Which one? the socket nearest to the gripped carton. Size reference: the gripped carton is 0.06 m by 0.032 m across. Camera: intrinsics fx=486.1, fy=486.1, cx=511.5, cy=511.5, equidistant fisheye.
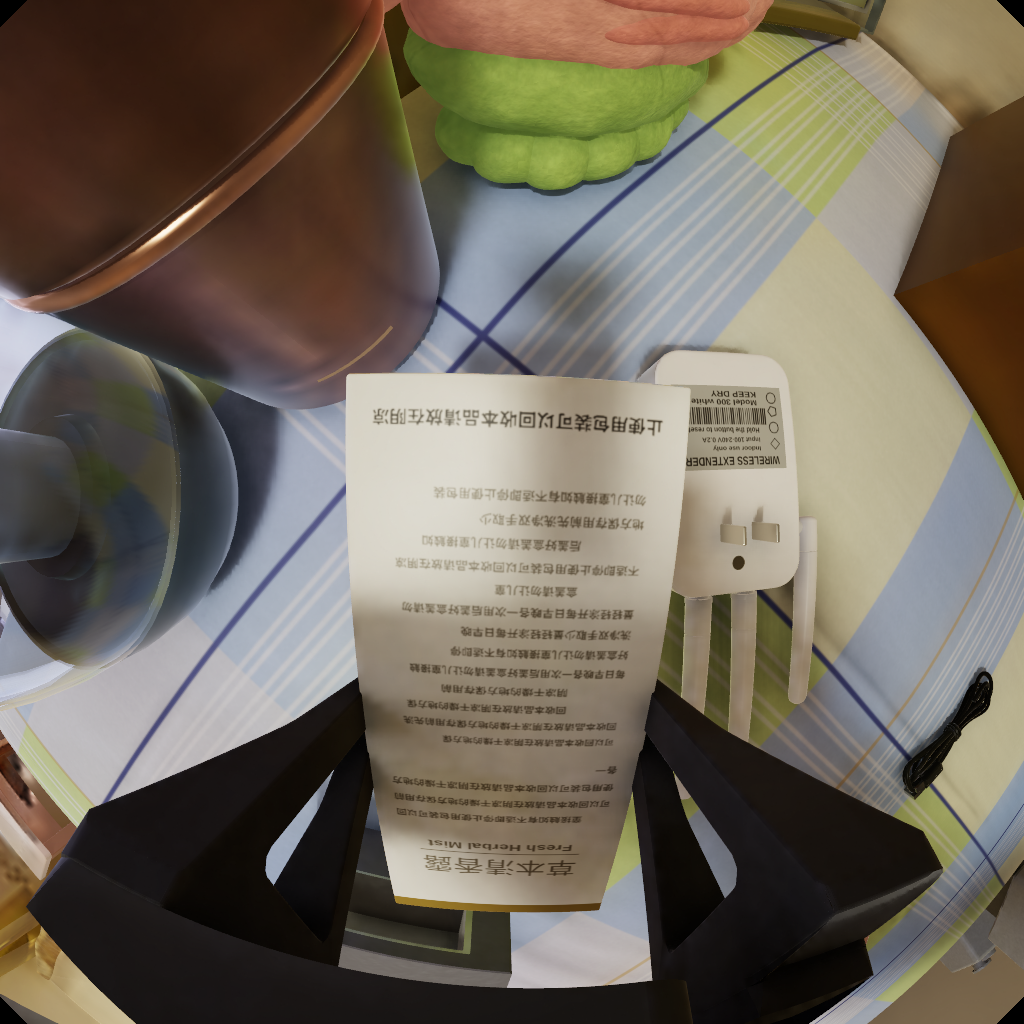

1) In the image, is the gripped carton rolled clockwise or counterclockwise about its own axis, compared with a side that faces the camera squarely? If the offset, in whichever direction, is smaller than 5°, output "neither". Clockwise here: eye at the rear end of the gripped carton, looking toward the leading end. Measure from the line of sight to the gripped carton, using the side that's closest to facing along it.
neither
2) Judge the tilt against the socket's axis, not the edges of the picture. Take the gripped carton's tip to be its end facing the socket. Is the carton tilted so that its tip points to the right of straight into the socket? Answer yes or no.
yes
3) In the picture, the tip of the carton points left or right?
right
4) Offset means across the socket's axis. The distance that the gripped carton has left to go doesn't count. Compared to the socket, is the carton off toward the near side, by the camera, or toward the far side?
Toward the near side, 16.4 mm.
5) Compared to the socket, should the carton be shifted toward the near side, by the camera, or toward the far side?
Toward the far side, 16.4 mm.
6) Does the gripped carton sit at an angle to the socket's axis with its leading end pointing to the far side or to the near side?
far side
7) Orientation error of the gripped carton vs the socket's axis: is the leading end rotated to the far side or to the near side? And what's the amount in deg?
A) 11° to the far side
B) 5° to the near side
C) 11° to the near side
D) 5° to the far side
A
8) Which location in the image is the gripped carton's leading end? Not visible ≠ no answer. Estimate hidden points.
[498, 872]
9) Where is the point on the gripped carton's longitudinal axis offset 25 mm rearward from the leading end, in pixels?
[500, 824]
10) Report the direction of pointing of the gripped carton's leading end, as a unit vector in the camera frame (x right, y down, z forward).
[-0.04, 0.98, 0.20]
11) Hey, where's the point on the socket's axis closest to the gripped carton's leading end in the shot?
[396, 823]
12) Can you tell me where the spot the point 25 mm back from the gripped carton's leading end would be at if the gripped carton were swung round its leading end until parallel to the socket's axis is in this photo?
[513, 814]
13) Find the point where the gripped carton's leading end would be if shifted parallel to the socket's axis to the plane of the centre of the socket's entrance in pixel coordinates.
[477, 953]
